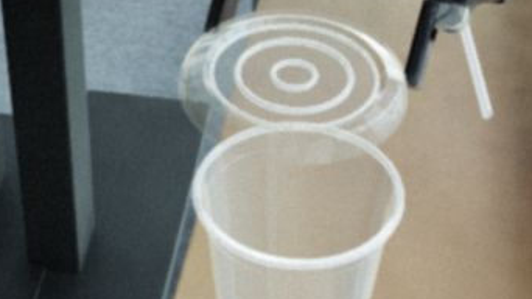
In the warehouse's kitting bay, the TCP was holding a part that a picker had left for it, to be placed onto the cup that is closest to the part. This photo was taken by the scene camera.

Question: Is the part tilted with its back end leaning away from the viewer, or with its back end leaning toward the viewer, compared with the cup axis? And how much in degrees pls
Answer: away, 1°
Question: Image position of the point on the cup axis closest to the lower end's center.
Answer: [302, 105]
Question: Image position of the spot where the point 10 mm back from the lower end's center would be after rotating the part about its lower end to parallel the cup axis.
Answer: [293, 71]
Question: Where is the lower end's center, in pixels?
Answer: [292, 90]
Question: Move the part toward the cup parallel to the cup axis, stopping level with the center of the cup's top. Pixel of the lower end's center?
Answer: [288, 172]
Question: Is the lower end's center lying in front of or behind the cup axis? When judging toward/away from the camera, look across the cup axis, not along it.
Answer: behind
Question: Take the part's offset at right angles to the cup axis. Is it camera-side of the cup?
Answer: No.
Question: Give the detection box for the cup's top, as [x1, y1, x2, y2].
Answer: [193, 121, 404, 264]
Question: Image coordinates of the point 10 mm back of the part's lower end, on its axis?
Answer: [294, 71]
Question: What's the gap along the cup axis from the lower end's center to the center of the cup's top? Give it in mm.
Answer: 47.3 mm
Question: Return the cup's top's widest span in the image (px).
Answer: 212 px
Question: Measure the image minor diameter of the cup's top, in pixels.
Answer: 143 px
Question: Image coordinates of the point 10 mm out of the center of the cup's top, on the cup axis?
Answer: [299, 172]
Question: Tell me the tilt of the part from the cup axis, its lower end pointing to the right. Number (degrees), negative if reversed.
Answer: -1
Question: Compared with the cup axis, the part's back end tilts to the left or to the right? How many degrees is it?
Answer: right, 1°
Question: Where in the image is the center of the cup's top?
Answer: [298, 188]
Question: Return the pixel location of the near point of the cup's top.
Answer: [294, 264]
